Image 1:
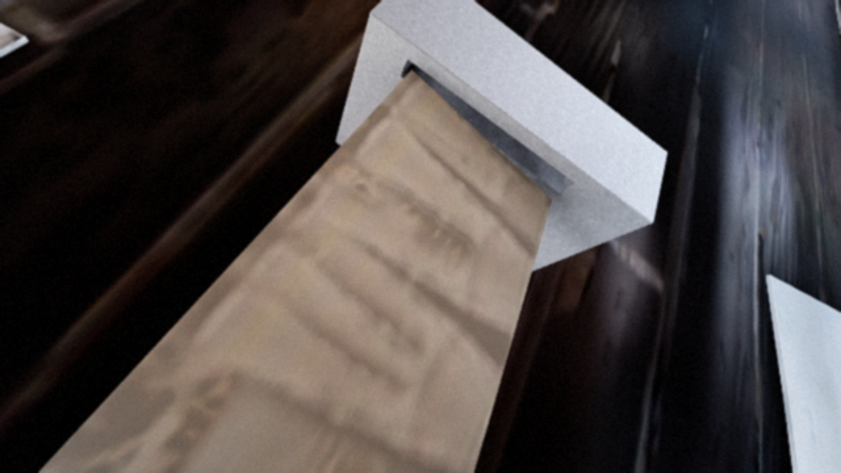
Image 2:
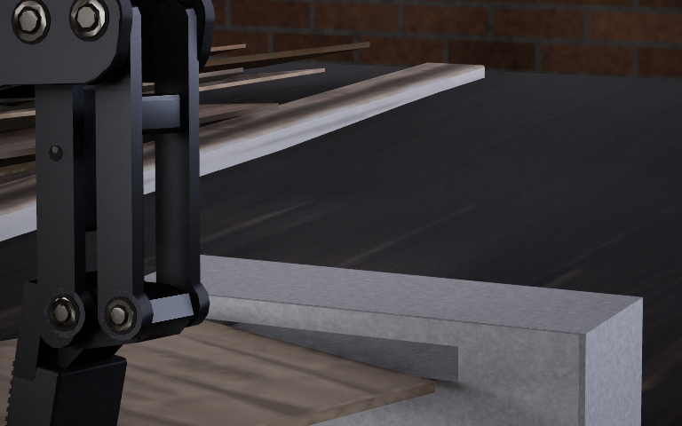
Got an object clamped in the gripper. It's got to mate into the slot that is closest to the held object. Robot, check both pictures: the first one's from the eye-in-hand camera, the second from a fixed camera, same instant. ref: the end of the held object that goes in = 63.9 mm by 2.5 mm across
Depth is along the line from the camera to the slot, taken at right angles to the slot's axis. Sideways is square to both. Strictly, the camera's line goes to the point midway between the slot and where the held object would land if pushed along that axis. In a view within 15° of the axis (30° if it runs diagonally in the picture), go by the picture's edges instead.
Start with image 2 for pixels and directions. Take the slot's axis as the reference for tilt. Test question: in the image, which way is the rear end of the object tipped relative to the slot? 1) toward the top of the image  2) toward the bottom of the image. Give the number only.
1
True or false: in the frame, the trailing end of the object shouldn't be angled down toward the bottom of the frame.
False
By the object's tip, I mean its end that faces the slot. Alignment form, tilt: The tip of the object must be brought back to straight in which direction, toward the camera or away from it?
The tip must be brought back 3.7° toward the camera.
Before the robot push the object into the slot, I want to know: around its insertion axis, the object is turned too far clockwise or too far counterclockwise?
Too far clockwise
